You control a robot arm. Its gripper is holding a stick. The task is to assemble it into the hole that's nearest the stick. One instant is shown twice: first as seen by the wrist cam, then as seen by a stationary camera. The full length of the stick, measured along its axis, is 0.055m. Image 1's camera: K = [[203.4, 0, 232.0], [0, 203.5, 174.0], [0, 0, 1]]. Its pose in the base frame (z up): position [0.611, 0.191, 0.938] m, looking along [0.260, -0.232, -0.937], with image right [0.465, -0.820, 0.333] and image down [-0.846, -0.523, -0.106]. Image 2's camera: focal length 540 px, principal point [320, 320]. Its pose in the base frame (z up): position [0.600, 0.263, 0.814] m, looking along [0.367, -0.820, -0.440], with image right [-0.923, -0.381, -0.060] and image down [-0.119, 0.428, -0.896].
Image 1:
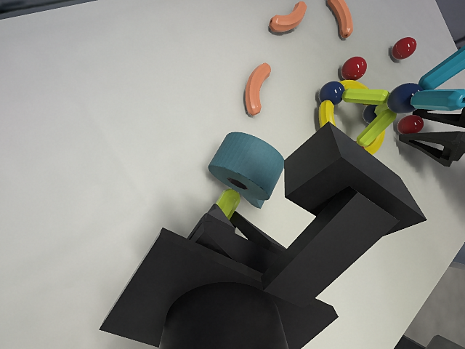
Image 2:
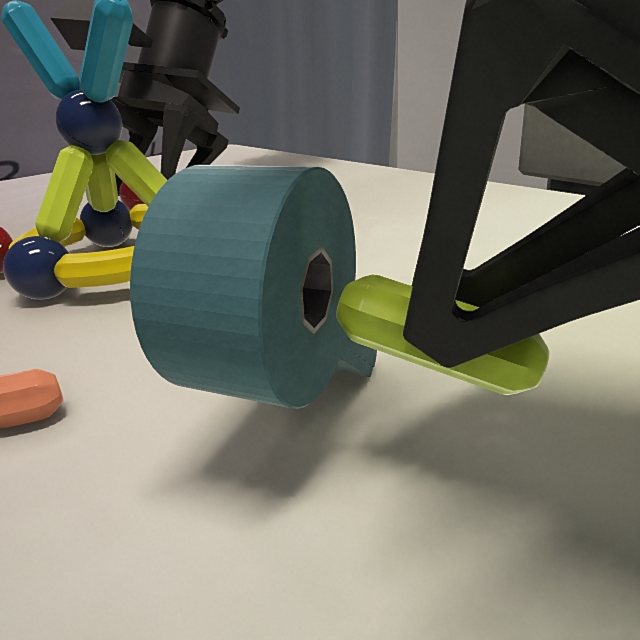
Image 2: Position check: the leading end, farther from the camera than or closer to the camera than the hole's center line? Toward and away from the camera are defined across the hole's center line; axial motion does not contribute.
farther
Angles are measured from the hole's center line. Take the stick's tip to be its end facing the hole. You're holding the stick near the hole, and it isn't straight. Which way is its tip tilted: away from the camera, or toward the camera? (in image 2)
toward
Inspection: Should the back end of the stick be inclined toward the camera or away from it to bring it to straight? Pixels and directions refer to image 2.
The back end should be inclined 8° toward the camera.
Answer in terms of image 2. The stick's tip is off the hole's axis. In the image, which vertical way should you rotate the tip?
Down
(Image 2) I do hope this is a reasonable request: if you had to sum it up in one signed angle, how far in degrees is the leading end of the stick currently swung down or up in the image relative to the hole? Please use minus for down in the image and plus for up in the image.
+12°
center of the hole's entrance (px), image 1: [237, 183]
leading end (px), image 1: [234, 190]
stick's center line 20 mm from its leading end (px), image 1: [224, 208]
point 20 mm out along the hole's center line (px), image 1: [227, 202]
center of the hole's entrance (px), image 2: [317, 290]
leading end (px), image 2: [342, 300]
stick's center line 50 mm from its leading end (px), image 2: [524, 362]
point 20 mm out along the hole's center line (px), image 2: [388, 298]
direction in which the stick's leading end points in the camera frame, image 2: [-0.92, -0.32, 0.22]
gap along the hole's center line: 6.6 mm
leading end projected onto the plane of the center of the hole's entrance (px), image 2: [320, 298]
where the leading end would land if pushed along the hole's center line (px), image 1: [237, 185]
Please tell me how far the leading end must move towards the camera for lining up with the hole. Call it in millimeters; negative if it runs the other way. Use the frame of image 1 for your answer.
3.5
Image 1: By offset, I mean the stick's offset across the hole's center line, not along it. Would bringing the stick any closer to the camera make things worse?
No
